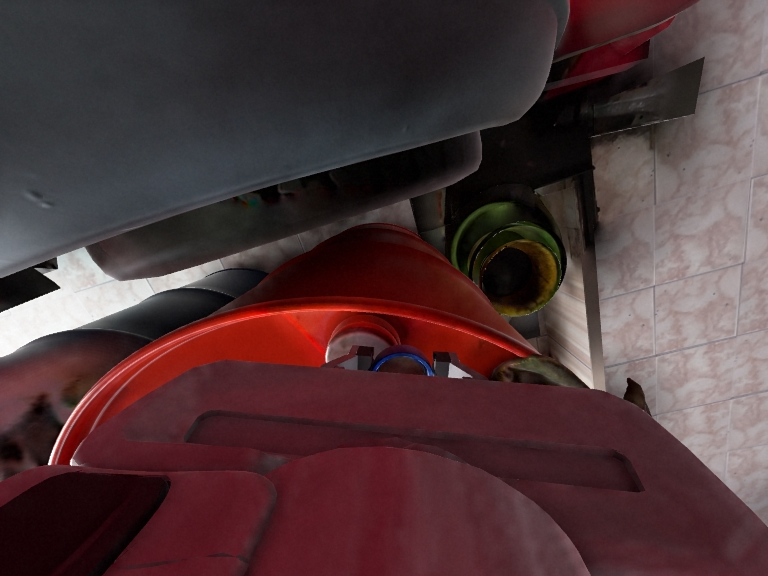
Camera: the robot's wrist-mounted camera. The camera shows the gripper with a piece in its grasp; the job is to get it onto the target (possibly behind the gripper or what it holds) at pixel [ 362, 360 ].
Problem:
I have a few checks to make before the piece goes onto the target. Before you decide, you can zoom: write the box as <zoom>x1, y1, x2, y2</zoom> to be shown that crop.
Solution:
<zoom>260, 220, 510, 470</zoom>
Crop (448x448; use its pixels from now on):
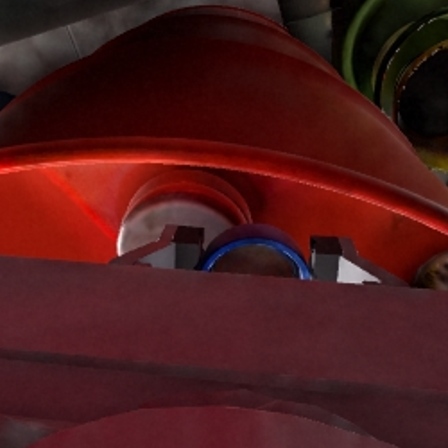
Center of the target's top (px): [183, 251]
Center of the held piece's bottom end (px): [252, 268]
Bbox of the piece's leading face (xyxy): [200, 221, 305, 313]
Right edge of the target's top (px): [251, 254]
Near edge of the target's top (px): [184, 190]
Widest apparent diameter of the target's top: 134 px
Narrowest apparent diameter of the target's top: 116 px
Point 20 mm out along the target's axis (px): [179, 282]
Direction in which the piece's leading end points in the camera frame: [0.01, -0.30, 0.96]
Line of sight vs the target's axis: 33°
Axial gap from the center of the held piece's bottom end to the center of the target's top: 10.3 mm
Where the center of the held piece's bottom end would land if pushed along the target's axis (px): [251, 253]
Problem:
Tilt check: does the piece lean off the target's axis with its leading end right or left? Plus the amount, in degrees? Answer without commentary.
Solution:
0°
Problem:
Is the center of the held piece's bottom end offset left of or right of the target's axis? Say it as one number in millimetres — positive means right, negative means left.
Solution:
27.1
